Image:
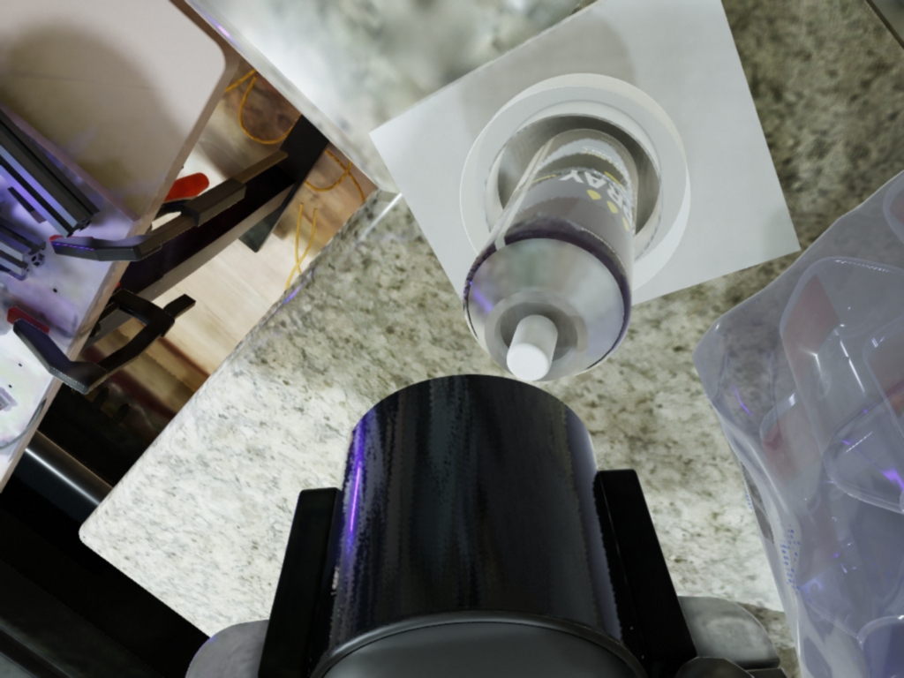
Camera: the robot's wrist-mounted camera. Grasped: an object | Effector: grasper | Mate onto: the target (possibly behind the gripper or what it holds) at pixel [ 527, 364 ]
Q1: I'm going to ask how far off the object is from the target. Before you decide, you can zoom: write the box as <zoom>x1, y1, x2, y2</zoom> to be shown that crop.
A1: <zoom>250, 218, 710, 678</zoom>
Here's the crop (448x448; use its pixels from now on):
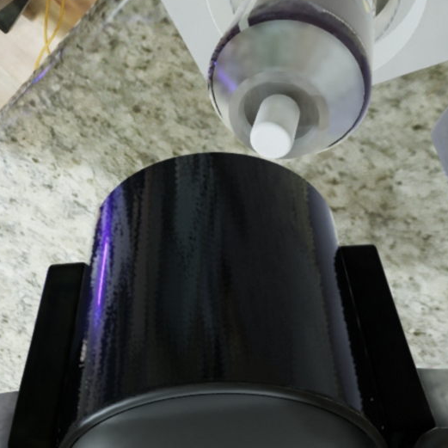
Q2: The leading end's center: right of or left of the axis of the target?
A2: left
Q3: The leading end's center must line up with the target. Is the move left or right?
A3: right
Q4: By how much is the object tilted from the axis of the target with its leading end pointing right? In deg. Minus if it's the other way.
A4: -16
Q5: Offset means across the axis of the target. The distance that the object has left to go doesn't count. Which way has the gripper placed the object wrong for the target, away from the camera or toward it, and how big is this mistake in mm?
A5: Toward the camera, 1 mm.
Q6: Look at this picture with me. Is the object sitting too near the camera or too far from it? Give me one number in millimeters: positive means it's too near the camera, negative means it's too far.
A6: +1 mm
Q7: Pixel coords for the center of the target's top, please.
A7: [270, 142]
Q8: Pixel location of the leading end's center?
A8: [213, 246]
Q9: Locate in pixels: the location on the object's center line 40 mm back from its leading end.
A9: [219, 432]
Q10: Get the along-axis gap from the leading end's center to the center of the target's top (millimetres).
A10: 46 mm
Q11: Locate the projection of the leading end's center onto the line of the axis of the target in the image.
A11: [236, 257]
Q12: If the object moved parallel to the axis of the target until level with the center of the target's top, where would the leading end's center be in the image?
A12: [252, 133]
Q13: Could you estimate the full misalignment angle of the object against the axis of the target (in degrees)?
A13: 16°
